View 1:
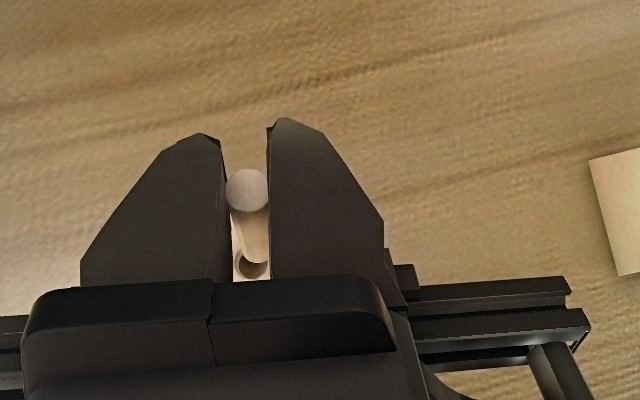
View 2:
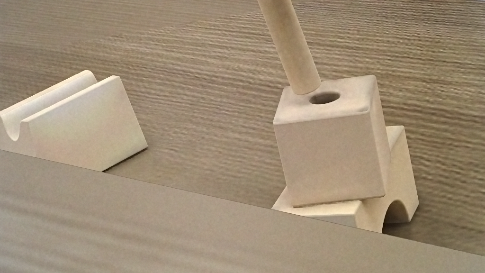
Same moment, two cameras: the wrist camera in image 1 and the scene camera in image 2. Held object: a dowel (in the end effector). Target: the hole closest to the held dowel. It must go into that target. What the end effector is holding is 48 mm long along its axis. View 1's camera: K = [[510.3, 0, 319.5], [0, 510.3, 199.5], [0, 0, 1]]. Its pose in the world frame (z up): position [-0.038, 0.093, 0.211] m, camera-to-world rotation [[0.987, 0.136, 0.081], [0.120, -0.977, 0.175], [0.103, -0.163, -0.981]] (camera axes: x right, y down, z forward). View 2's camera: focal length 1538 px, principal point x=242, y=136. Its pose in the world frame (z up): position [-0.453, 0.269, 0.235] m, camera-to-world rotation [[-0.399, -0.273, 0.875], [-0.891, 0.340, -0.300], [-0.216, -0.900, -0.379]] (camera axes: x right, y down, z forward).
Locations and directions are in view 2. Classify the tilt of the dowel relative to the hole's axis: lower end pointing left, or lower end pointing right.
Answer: right
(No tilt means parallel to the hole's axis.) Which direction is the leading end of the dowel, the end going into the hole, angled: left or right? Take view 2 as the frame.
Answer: right
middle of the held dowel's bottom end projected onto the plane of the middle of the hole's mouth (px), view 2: x=310, y=100
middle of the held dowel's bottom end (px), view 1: x=258, y=247
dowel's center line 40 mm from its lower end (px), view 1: x=250, y=202
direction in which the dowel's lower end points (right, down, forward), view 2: [0.34, 0.82, 0.47]
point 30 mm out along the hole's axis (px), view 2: x=305, y=7
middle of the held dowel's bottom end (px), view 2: x=307, y=87
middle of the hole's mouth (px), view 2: x=324, y=97
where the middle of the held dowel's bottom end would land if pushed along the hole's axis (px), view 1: x=258, y=248
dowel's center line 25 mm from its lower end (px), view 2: x=281, y=18
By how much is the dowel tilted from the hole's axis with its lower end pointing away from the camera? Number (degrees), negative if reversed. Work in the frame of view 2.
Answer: 6.2
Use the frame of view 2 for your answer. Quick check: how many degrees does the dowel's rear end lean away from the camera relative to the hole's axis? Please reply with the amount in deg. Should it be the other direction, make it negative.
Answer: -6.2
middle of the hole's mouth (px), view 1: x=251, y=262
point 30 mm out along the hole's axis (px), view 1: x=247, y=257
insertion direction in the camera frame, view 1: [-0.10, 0.16, 0.98]
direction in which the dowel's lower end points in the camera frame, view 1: [-0.07, 0.33, 0.94]
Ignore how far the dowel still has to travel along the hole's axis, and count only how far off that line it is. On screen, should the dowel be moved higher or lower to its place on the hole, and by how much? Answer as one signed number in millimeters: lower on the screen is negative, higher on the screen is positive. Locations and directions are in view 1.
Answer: -4.2 mm
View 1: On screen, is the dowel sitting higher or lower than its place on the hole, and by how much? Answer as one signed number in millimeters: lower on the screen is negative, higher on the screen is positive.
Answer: +4.2 mm
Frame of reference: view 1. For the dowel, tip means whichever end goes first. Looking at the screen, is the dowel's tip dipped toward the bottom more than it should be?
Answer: Yes
